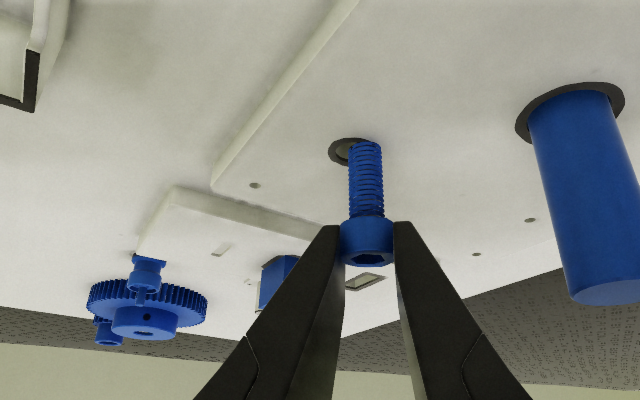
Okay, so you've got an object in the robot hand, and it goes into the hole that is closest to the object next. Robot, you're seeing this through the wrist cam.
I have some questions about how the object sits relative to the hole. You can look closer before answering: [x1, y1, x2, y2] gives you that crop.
[270, 90, 450, 270]
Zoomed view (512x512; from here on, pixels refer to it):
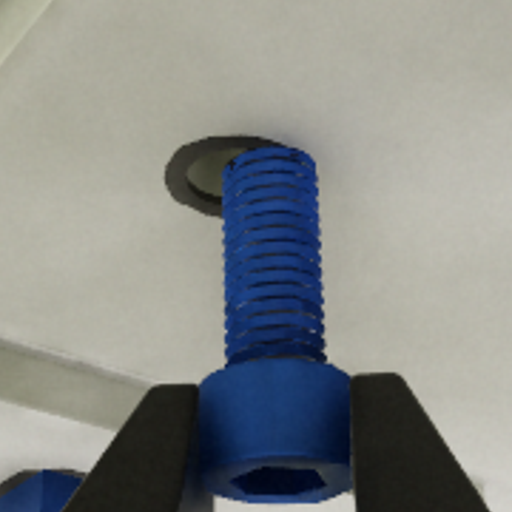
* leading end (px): (269, 170)
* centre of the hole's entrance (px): (235, 178)
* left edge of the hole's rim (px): (185, 179)
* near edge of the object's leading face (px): (269, 145)
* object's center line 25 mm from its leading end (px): (278, 443)
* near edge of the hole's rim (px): (234, 148)
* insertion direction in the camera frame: [0.03, -0.87, 0.49]

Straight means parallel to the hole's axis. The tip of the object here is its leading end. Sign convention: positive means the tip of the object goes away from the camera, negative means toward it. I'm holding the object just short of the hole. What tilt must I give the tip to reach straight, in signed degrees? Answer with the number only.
4

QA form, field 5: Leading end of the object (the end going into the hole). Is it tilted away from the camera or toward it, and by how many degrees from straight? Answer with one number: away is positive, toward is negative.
-4°

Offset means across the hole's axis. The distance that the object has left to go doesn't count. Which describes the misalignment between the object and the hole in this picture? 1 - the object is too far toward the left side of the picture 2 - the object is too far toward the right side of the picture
2

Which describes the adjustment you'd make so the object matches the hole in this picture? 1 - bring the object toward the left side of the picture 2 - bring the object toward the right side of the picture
1

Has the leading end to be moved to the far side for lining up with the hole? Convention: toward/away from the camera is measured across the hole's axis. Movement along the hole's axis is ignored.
yes

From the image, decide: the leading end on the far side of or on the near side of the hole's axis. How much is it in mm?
near side, 2.0 mm

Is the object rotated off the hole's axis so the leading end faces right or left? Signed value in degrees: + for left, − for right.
0
